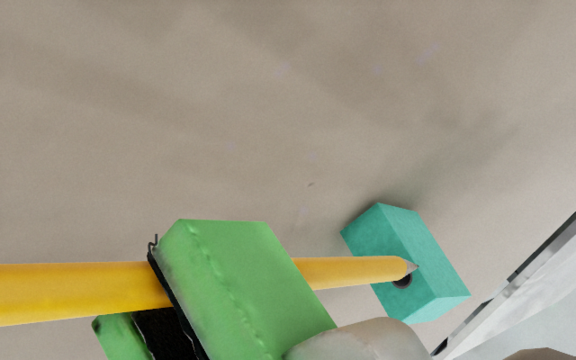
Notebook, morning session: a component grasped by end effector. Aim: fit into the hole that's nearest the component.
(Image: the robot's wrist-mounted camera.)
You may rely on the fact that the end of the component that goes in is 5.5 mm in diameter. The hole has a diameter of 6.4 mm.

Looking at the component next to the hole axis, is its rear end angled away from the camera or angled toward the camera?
Toward
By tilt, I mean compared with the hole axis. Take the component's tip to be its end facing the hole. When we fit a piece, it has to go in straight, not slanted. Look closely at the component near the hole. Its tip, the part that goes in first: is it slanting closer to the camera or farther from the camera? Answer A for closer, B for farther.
B
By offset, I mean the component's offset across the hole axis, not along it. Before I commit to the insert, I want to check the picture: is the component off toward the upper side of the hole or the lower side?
It's off toward the upper side in the picture.
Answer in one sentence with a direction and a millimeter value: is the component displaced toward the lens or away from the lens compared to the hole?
It is displaced 6 mm toward the lens.
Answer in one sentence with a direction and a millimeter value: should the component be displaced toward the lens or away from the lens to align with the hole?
It should be displaced 6 mm away from the lens.
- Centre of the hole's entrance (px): [401, 276]
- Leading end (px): [418, 266]
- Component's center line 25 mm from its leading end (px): [388, 268]
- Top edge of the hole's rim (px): [401, 266]
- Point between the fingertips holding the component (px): [184, 273]
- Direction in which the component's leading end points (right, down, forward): [0.52, 0.10, 0.85]
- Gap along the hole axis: 1 mm
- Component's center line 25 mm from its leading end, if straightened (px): [385, 264]
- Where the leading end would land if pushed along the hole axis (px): [419, 266]
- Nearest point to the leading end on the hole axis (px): [400, 276]
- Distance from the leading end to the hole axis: 7 mm
